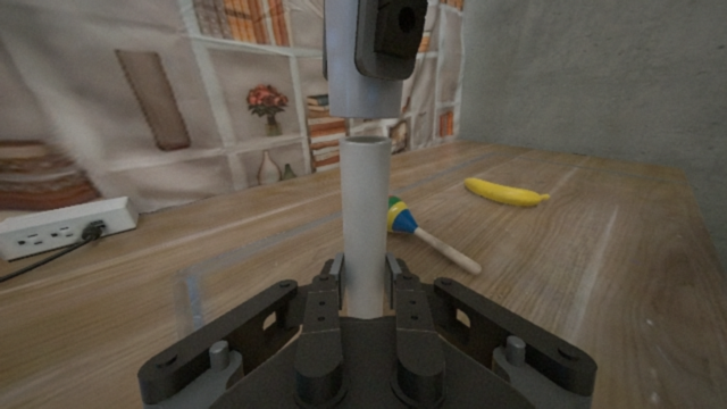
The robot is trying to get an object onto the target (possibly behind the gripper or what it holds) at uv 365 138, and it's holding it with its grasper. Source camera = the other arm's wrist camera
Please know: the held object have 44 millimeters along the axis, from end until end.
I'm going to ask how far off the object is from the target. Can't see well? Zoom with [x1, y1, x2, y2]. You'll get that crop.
[320, 40, 440, 160]
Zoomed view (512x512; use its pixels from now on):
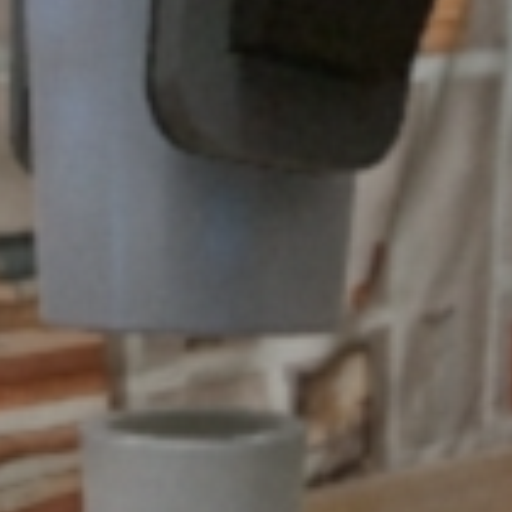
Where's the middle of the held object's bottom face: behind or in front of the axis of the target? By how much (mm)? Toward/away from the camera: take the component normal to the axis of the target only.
Unclear from this view: probably between 5 mm in front and 10 mm behind. A closer look or another angle would help.
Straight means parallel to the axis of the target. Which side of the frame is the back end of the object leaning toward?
Right
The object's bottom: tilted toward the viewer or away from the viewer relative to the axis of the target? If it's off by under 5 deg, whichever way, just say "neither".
neither
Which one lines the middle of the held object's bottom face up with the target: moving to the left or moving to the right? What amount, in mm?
0 mm
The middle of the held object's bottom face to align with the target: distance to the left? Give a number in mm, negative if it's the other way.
0
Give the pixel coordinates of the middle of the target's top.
[193, 421]
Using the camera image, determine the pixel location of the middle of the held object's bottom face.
[191, 325]
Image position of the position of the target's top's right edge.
[307, 420]
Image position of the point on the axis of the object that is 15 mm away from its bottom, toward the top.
[194, 175]
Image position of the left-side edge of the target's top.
[79, 422]
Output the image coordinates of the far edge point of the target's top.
[193, 404]
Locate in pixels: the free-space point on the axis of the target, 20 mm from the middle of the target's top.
[192, 233]
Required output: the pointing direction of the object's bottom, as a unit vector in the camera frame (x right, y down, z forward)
[-0.02, 0.90, 0.43]
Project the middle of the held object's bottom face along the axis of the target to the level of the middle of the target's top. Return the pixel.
[191, 421]
